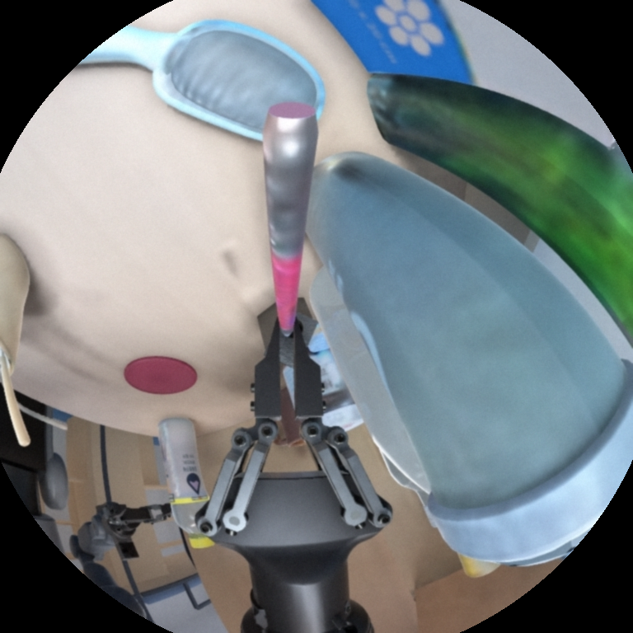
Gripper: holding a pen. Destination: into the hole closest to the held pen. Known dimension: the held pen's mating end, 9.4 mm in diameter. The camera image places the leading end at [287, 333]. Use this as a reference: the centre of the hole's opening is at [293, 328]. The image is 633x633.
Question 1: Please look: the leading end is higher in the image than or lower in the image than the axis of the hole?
lower
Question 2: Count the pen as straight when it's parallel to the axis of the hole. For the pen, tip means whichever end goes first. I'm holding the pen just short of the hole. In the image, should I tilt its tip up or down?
Up
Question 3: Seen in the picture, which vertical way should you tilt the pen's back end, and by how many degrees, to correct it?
Down, 9.5°
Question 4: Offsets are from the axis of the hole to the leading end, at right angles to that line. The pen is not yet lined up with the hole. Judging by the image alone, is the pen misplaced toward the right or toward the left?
Toward the left
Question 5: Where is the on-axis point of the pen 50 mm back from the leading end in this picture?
[286, 311]
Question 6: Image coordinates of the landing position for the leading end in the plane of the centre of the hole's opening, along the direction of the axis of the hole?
[287, 333]
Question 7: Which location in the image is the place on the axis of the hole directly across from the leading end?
[293, 327]
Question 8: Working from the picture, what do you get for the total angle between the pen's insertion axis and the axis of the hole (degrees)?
9.5 degrees
